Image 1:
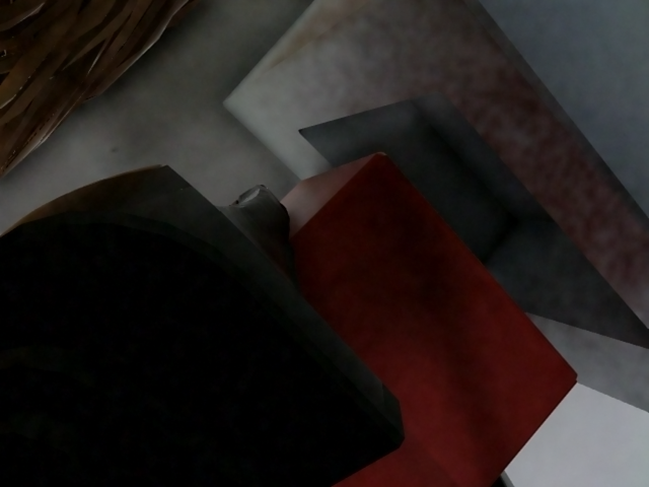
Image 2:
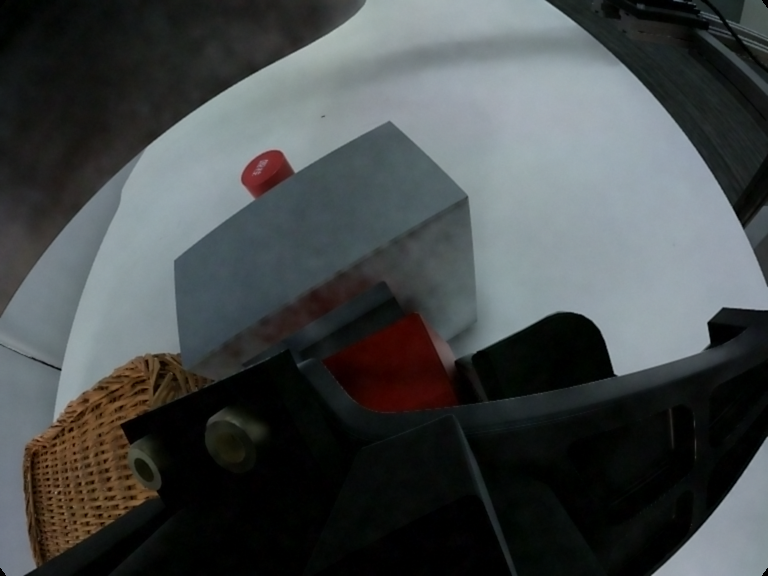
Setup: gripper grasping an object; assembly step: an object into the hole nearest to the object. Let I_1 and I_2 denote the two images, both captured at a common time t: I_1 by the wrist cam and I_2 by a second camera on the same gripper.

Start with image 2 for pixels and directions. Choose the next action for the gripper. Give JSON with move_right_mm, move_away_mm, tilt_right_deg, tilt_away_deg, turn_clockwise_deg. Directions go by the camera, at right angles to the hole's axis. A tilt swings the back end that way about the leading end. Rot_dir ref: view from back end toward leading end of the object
{"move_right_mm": -10.6, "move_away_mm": -13.9, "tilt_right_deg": 5, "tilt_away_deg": -2, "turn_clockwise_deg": 7}
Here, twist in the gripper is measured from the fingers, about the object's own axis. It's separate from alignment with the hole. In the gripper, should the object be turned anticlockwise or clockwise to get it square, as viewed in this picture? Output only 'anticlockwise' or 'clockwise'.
clockwise
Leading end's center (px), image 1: [420, 261]
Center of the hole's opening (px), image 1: [454, 225]
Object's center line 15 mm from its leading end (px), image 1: [367, 317]
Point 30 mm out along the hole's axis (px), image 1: [341, 372]
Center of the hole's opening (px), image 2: [341, 349]
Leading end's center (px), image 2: [377, 359]
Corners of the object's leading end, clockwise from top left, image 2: [288, 376], [416, 309], [448, 343], [353, 390]
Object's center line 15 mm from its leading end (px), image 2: [391, 395]
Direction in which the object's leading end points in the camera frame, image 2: [-0.35, -0.80, 0.49]
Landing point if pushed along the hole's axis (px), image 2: [373, 350]
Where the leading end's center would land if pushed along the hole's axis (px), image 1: [432, 245]
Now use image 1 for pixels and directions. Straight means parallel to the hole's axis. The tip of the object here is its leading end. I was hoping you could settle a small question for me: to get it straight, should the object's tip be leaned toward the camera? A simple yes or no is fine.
Yes
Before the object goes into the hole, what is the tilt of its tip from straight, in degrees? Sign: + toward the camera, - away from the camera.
-2°
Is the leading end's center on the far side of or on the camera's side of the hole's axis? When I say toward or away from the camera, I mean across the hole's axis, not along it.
Far side
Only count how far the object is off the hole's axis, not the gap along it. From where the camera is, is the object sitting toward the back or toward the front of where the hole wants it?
back
